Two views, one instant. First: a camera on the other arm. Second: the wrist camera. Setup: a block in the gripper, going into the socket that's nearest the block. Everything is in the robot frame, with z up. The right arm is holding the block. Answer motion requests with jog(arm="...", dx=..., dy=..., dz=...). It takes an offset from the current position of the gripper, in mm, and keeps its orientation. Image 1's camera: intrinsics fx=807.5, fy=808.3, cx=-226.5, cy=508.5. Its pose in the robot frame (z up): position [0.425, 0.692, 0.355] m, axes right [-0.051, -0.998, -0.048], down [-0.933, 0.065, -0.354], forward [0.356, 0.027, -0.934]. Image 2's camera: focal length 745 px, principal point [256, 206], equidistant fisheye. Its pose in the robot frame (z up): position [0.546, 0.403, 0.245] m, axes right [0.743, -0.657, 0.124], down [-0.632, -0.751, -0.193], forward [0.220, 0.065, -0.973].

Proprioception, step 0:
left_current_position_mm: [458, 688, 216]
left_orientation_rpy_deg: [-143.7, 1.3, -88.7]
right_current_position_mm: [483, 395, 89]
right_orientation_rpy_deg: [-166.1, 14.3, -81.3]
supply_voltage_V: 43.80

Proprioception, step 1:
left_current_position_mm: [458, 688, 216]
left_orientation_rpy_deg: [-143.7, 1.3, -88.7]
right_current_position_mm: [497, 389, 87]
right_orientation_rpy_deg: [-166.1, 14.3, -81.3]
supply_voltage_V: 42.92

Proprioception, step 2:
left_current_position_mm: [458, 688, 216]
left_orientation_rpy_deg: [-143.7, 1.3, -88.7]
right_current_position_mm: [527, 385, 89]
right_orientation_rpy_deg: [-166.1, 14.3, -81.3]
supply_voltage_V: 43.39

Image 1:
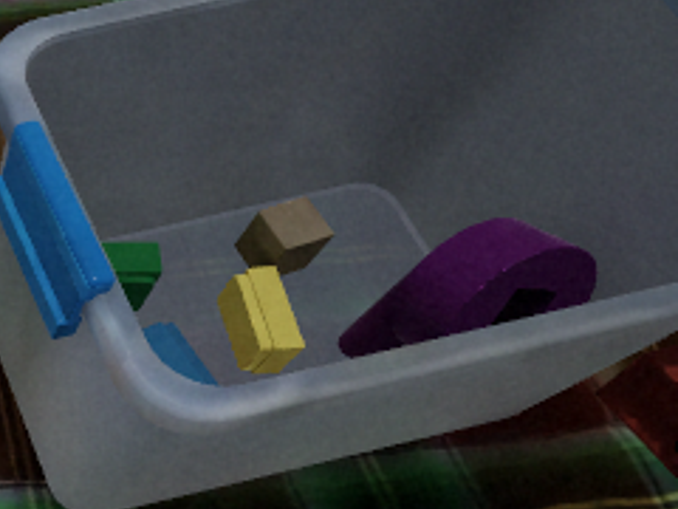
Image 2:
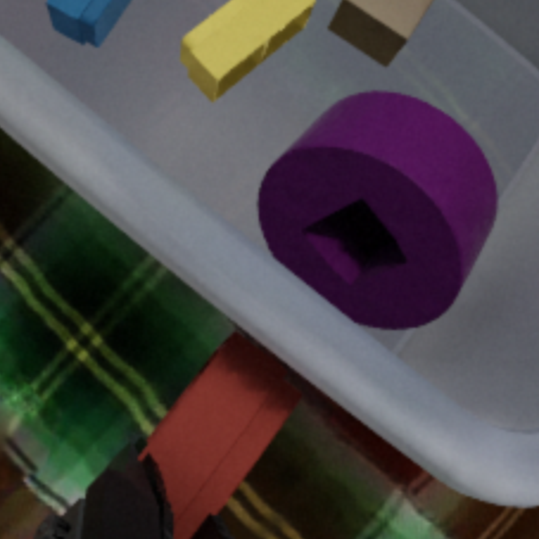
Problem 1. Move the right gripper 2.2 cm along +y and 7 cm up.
jog(arm="right", dx=0, dy=22, dz=70)
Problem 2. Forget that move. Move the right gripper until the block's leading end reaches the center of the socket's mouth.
jog(arm="right", dx=42, dy=4, dz=-31)
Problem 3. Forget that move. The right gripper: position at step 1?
[497, 389, 87]
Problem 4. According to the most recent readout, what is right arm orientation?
[-166.1, 14.3, -81.3]
